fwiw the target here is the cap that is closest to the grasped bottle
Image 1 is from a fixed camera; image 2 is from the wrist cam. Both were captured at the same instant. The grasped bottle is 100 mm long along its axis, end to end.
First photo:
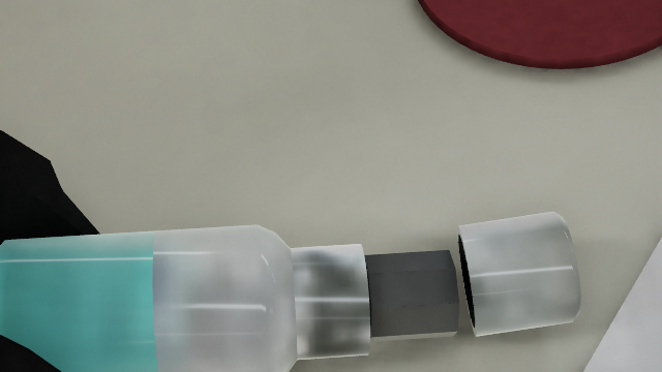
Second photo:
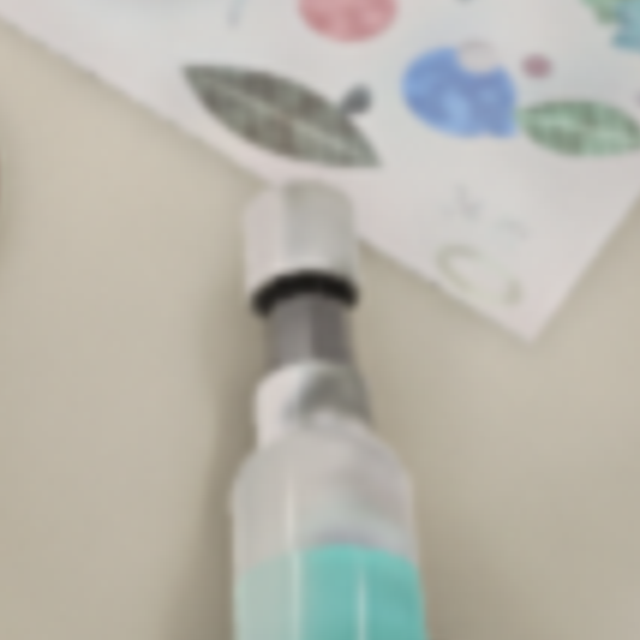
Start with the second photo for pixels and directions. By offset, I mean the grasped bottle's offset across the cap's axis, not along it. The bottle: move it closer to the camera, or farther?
Closer
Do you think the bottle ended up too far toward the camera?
No
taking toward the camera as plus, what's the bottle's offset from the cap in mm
-3.4 mm
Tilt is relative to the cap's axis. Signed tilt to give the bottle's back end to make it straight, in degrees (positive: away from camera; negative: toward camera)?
+9°
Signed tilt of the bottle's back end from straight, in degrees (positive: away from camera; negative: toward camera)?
-9°
